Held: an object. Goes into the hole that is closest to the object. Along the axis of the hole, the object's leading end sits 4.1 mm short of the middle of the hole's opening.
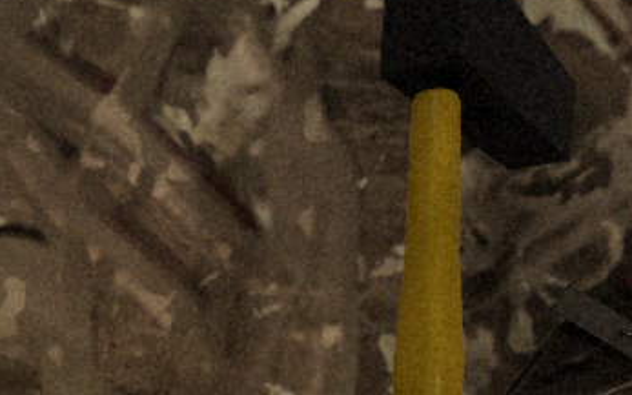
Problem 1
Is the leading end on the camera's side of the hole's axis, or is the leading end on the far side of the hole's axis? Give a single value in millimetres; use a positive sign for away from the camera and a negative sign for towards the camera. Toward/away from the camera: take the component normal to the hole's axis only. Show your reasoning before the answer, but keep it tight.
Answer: Leading end at (436, 96), hole at (437, 82)
Gap along the axis ≈ 4.1 mm
Pushed straight in, it lands at (437, 82)
Its miss has a component of 0.2 px away from the camera
Scale that way ≈ 1.54 px/mm
Offset = 0.2 / 1.54 = 0.1 mm
=> 0.1
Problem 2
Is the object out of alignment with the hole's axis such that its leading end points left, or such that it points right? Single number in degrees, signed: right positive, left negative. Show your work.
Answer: Leading end at (436, 96)
50 mm back along its center line: (432, 263)
If it were straight, that would be at (424, 262)
The difference has a component of 8.9 px right
At about 3.42 px/mm, that's 8.9 / 3.42 = 2.6 mm
Its back end leans asin(2.6 / 50) = 3° that way, so its leading end points left
=> -3
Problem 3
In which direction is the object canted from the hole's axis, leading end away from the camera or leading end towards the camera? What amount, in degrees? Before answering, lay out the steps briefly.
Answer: If it were straight, the object would be seen about 67° from end-on
It's seen about 70° from end-on
Its back end leans 70 - 67 = 3° away from the camera, so its leading end points towards the camera
=> Towards, 3°
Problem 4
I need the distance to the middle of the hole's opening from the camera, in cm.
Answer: 19.3 cm
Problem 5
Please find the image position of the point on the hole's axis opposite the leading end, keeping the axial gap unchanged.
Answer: (436, 96)
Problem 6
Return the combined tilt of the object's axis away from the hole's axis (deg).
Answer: 5°
